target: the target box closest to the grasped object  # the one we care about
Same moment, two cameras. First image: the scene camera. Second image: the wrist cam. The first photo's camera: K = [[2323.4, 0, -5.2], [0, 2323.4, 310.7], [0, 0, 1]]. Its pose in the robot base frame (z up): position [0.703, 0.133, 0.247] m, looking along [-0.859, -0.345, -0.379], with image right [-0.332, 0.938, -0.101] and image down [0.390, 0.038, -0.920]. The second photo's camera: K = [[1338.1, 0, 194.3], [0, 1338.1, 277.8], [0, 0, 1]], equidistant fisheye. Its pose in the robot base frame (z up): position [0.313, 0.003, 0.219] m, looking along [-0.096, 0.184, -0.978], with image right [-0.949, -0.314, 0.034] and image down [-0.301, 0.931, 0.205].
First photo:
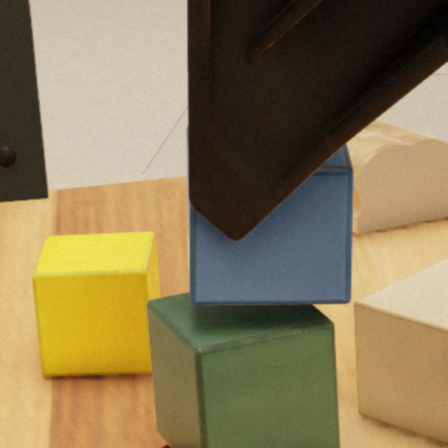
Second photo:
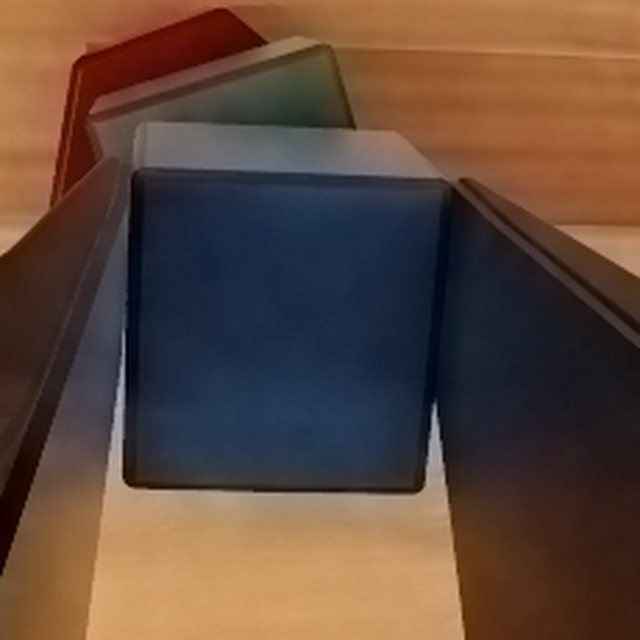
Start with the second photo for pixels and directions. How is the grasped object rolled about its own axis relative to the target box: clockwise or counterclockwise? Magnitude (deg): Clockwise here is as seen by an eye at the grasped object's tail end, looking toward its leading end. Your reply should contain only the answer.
19° clockwise
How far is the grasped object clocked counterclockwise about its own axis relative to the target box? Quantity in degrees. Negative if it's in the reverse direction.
-19
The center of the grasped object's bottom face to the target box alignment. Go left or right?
left
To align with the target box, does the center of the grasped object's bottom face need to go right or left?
left
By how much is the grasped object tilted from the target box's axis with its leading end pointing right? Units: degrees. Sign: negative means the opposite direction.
1
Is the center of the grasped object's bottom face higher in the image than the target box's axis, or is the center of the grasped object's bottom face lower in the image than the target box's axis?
lower
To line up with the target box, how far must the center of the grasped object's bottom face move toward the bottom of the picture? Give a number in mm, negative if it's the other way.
-6.1
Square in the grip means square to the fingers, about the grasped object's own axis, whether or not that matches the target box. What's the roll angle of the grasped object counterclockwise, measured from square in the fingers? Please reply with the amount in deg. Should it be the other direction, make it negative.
1
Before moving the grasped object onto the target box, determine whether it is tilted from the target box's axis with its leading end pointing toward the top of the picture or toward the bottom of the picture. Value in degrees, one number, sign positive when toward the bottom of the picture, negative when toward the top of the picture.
-4
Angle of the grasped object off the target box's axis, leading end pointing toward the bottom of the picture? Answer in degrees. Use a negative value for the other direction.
-4
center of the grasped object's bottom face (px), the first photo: [266, 278]
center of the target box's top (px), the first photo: [238, 309]
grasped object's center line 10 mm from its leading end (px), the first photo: [267, 230]
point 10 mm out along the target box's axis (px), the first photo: [234, 262]
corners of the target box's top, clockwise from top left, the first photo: [143, 299], [278, 271], [337, 321], [195, 351]
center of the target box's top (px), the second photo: [244, 200]
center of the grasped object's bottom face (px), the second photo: [263, 263]
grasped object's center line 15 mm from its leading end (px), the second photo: [274, 302]
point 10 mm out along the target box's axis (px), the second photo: [251, 214]
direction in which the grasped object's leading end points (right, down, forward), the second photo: [-0.02, -0.27, 0.96]
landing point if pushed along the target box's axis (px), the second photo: [259, 253]
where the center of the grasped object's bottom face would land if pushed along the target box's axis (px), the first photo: [268, 303]
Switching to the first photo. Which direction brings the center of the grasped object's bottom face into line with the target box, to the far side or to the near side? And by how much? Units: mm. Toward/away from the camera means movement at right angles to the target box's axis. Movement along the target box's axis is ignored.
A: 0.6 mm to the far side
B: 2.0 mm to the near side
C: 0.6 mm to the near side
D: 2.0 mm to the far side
B
